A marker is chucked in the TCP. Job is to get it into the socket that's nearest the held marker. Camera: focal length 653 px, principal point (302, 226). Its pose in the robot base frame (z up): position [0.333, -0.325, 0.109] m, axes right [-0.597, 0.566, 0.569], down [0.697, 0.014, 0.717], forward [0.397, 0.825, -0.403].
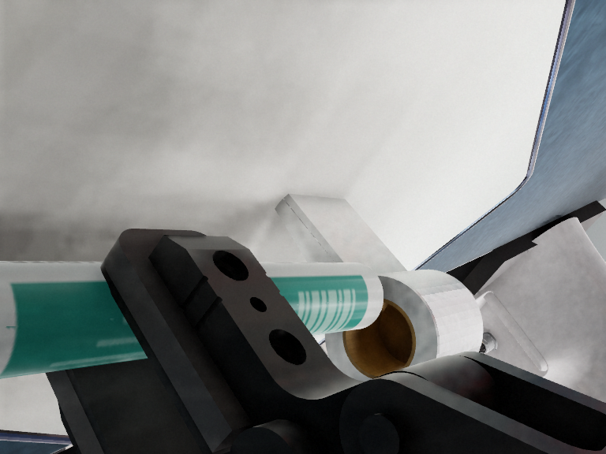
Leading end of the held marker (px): (355, 295)
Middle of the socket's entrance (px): (378, 338)
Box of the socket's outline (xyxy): [346, 301, 412, 376]
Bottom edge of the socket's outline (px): (386, 376)
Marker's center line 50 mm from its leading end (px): (215, 305)
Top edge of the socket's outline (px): (369, 302)
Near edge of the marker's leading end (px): (383, 289)
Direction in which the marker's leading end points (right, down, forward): [0.62, 0.05, 0.79]
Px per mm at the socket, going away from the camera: 3.3
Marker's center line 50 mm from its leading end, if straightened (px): (226, 314)
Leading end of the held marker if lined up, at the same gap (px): (363, 342)
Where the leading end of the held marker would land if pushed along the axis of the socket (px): (370, 293)
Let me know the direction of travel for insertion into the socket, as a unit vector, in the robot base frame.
[0.00, 1.00, 0.00]
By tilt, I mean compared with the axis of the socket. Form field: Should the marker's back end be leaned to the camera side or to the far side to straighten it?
The back end should be leaned 3° to the camera side.
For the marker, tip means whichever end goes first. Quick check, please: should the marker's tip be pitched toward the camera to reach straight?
No
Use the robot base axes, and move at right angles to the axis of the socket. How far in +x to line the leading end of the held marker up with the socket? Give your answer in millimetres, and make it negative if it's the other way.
7
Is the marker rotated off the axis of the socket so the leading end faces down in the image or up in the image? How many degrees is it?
Down, 3 degrees
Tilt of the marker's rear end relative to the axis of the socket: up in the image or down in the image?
Up
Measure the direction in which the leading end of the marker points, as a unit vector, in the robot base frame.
[-0.02, 1.00, 0.07]
